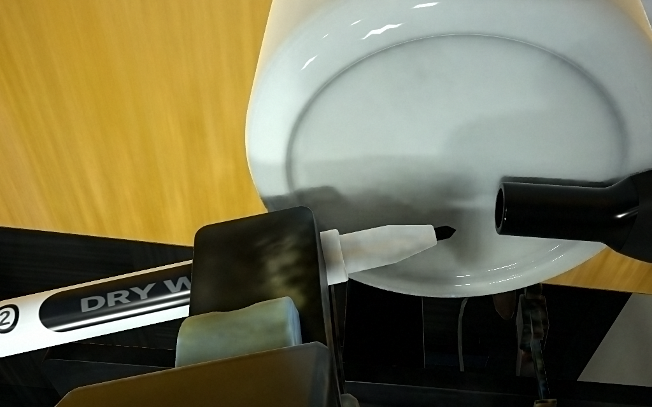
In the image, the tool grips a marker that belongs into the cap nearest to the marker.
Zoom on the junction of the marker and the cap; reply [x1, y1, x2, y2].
[260, 80, 570, 390]
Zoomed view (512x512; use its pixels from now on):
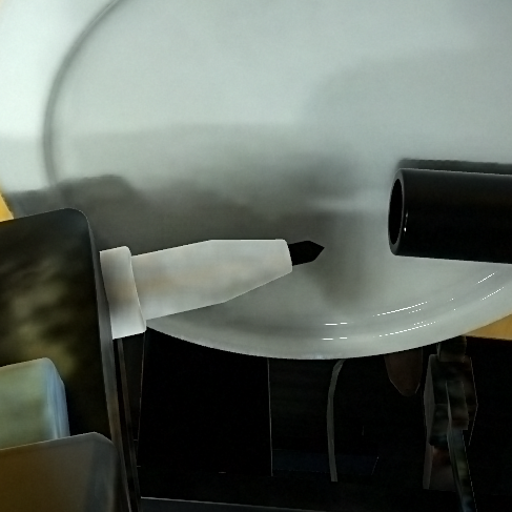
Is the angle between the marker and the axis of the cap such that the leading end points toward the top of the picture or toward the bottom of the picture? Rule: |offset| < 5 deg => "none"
Up
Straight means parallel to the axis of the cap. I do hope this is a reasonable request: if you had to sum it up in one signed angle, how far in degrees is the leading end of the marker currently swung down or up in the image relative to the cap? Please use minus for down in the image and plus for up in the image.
+16°
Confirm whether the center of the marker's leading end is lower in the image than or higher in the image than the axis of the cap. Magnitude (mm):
4.5 mm lower
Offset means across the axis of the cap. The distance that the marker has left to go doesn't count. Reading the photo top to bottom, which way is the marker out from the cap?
Toward the bottom
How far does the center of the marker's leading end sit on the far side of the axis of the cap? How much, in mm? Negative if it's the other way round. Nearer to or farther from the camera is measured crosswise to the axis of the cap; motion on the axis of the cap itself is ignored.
-3.4
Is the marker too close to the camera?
Yes.
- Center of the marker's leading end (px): (324, 247)
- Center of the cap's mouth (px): (395, 211)
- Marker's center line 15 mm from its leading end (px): (190, 276)
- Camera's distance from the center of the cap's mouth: 11.9 cm
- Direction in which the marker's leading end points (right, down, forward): [0.97, -0.22, -0.06]
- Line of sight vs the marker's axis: 82 deg
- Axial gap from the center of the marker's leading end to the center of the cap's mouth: 8.0 mm
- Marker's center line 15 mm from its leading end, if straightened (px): (187, 238)
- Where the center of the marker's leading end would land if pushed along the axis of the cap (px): (398, 252)
